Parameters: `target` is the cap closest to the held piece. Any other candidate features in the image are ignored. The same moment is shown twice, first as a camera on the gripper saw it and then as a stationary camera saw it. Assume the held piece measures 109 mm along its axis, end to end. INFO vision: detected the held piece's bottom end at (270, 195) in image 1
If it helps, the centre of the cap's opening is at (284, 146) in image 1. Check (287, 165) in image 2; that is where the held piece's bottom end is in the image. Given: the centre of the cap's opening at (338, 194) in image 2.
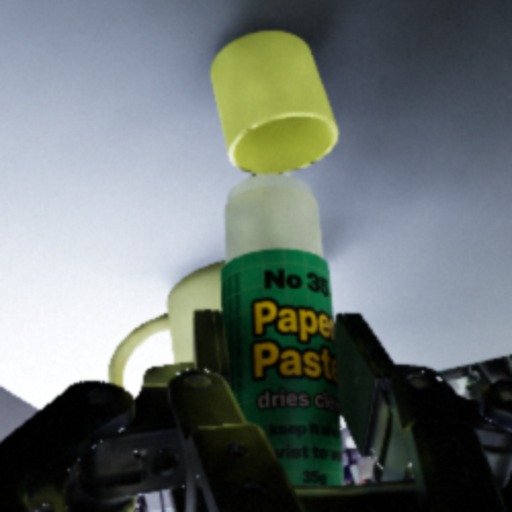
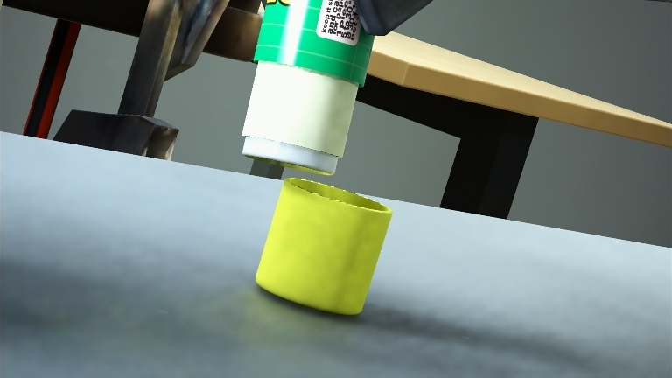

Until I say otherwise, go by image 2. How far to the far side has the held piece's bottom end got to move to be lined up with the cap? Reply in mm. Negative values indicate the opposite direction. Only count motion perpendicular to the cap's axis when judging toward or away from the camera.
11
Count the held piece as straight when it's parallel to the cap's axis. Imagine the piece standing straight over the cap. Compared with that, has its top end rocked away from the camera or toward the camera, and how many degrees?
Away from the camera, 8.7 degrees.
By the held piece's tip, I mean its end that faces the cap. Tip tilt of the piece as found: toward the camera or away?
As found, the tip is tilted 8.7° toward the camera.
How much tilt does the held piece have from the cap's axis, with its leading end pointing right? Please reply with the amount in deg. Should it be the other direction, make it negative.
4.2
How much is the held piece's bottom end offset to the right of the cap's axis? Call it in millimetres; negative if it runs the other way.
-15
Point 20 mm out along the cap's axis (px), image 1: (301, 211)
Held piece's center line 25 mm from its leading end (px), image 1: (275, 274)
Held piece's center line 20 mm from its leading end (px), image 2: (304, 91)
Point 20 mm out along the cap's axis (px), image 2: (360, 123)
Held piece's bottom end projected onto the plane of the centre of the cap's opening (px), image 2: (282, 182)
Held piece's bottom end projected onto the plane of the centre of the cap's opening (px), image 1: (266, 181)
